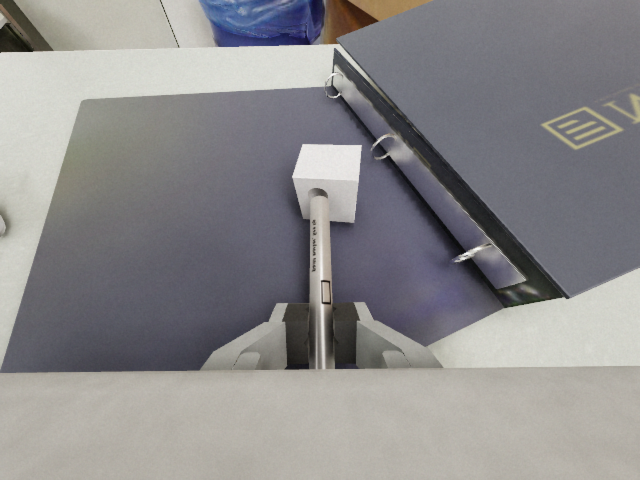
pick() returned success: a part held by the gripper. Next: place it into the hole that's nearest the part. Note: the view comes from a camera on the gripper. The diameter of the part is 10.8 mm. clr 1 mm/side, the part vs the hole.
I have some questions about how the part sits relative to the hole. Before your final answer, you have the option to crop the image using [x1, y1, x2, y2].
[270, 170, 370, 270]
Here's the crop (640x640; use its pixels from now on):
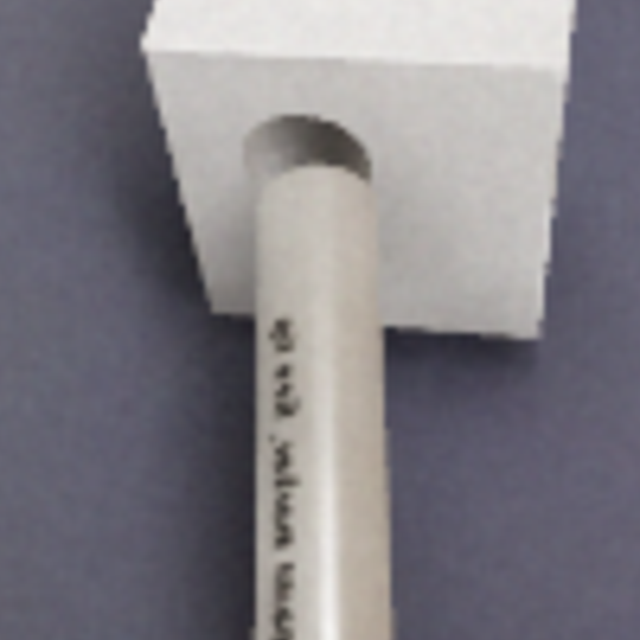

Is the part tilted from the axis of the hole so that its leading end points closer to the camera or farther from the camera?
closer

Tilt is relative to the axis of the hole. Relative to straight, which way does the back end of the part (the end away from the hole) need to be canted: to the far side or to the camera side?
Camera side

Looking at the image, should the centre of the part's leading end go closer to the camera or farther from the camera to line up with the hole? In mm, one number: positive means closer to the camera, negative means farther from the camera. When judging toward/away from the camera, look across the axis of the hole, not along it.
-2

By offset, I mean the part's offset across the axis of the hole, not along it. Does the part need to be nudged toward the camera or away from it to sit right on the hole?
Away from it

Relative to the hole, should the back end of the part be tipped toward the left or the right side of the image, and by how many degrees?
Toward the left side, 10 degrees

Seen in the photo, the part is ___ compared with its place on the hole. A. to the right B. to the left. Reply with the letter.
A

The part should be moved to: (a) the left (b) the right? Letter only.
a

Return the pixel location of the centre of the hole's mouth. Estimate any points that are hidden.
(306, 164)

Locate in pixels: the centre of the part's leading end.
(317, 196)

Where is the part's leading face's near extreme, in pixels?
(326, 159)

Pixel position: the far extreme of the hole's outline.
(297, 207)

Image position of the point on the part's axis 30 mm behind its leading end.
(321, 494)

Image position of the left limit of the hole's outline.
(241, 149)

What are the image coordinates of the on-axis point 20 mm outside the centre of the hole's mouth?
(269, 332)

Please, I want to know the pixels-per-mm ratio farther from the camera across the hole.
7.2

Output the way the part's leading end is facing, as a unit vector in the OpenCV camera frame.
[-0.01, -0.90, 0.44]

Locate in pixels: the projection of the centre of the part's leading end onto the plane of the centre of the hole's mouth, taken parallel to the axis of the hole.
(327, 152)
